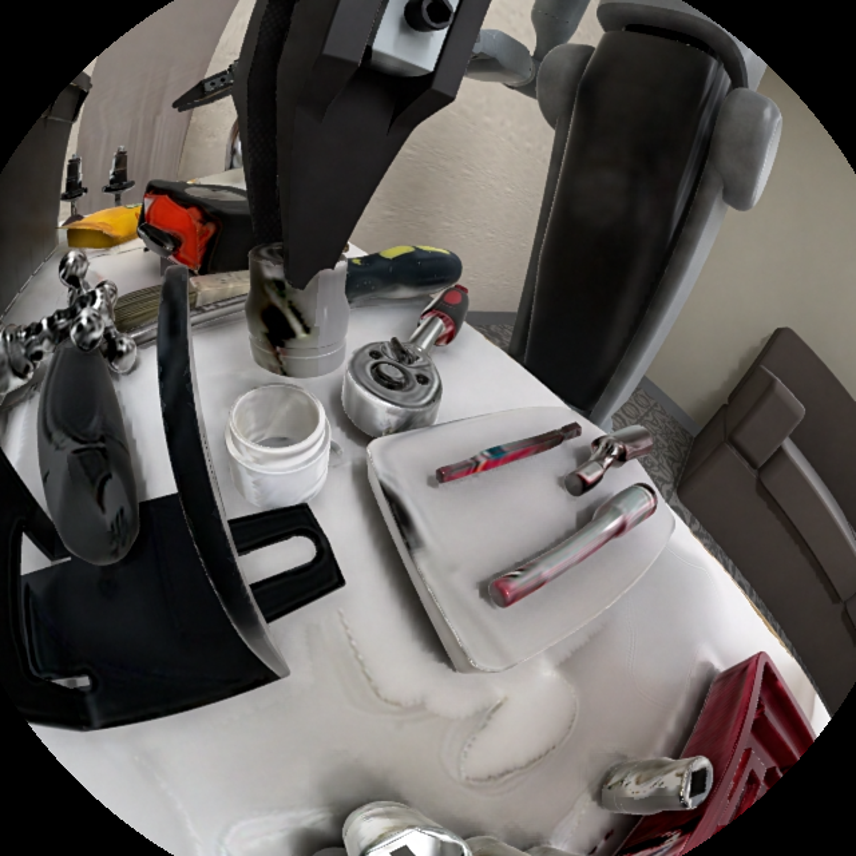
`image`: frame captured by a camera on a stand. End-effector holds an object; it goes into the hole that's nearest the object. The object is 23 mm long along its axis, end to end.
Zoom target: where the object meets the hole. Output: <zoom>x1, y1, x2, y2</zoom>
<zoom>190, 240, 440, 490</zoom>
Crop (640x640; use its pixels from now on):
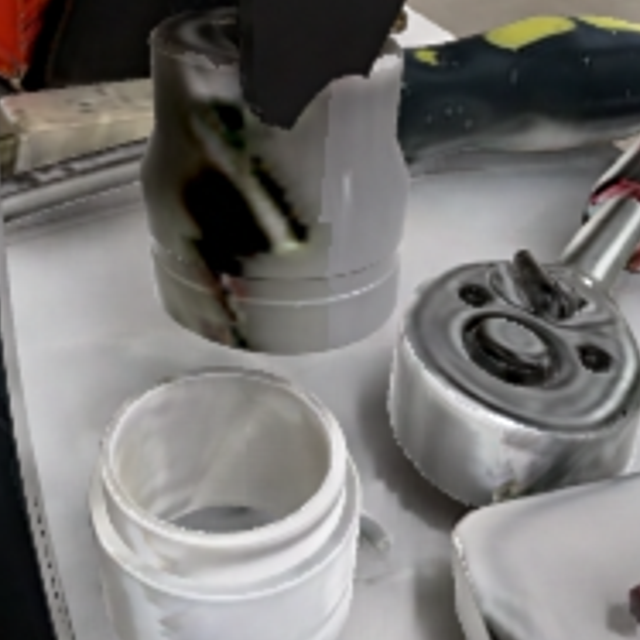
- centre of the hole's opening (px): (221, 444)
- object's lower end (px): (275, 292)
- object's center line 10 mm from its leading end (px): (280, 185)
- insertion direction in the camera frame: [-0.31, 0.72, 0.63]
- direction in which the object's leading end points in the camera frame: [-0.25, 0.70, 0.67]
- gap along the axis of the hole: 15 mm

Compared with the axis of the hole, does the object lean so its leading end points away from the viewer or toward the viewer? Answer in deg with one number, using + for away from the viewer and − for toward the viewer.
2

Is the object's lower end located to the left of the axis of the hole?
no

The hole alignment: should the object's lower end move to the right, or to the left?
left

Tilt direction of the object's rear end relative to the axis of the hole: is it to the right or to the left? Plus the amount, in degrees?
4° left

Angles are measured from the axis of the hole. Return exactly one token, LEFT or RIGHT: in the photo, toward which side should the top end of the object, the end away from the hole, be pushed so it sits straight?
RIGHT

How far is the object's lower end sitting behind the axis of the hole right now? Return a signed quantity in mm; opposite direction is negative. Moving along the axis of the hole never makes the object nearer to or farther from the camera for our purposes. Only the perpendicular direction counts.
3

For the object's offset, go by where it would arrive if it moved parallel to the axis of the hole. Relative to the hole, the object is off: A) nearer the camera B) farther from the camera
B
